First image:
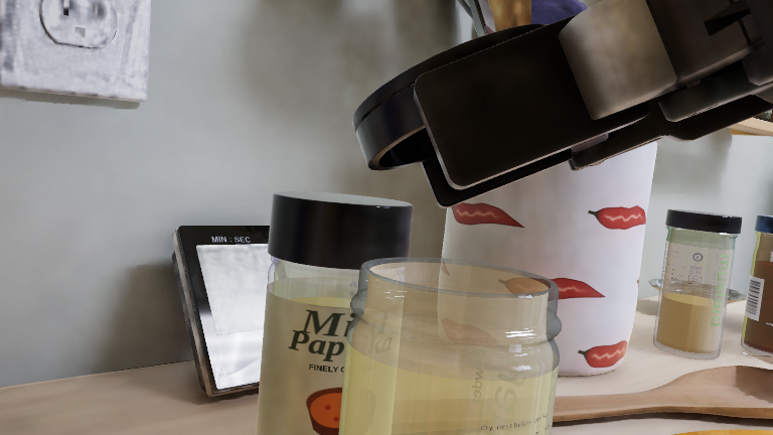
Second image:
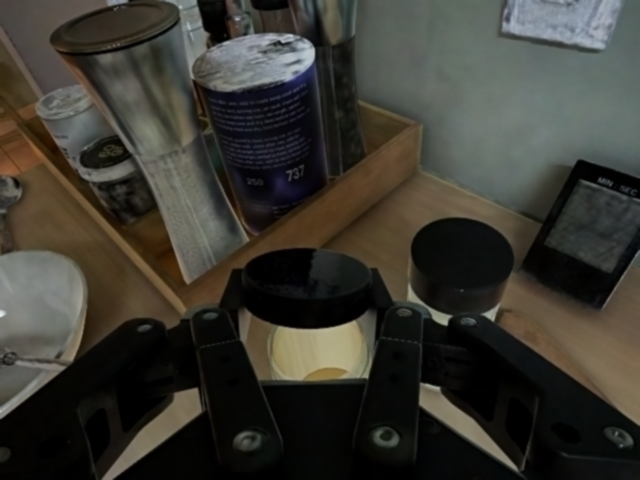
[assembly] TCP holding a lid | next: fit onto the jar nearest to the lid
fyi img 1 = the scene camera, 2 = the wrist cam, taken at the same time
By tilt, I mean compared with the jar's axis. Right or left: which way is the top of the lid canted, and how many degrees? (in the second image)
Right, 13 degrees
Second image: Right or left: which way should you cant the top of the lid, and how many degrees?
Left, 13 degrees
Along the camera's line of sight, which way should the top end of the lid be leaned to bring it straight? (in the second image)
Toward the camera
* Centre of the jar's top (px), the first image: (458, 273)
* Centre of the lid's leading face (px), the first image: (472, 126)
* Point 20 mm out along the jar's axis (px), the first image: (467, 185)
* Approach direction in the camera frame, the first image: [-0.09, 0.99, 0.09]
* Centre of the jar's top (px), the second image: (316, 339)
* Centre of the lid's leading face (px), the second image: (306, 296)
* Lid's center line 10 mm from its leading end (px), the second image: (307, 272)
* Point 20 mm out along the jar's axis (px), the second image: (310, 315)
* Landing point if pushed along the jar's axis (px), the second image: (316, 339)
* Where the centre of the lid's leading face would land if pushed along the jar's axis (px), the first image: (457, 273)
